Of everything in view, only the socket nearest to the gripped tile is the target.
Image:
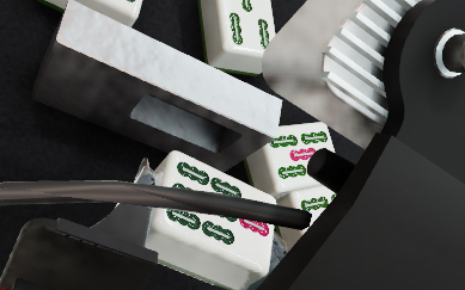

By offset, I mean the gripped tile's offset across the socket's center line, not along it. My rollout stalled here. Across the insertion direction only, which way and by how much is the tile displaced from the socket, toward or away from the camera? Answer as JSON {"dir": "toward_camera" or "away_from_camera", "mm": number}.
{"dir": "toward_camera", "mm": 26}
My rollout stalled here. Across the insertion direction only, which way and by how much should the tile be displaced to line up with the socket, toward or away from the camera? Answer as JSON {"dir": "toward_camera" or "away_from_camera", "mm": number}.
{"dir": "away_from_camera", "mm": 26}
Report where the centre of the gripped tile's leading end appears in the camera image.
(213, 186)
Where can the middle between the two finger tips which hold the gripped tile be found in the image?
(201, 213)
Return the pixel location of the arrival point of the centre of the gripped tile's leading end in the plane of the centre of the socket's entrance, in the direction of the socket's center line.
(229, 101)
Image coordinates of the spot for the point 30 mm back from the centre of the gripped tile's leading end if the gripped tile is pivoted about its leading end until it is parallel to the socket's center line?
(198, 263)
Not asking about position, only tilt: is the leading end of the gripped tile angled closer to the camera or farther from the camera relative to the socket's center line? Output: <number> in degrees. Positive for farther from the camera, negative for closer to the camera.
+12
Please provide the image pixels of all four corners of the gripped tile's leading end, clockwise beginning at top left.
(173, 145), (279, 196), (247, 221), (148, 175)
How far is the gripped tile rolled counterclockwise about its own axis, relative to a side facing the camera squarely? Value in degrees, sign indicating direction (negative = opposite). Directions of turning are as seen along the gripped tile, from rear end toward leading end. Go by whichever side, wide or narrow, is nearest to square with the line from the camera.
-23
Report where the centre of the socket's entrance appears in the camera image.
(185, 125)
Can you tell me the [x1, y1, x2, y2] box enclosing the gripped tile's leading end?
[148, 145, 279, 221]
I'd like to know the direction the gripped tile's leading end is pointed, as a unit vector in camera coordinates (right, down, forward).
[0.15, -0.84, 0.52]
